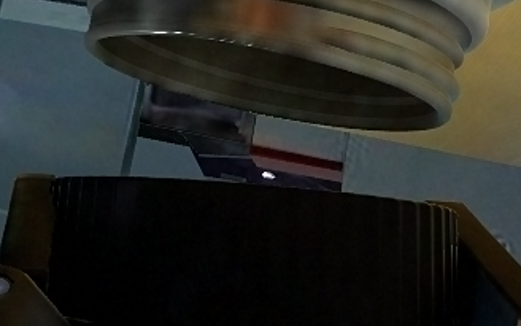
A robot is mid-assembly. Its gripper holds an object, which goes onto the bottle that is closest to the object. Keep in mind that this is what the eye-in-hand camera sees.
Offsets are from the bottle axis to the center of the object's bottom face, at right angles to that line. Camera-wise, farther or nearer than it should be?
Farther

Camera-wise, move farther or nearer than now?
Nearer

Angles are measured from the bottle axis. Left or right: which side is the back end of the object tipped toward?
Right

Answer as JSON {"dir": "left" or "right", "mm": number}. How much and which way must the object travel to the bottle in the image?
{"dir": "left", "mm": 1.4}
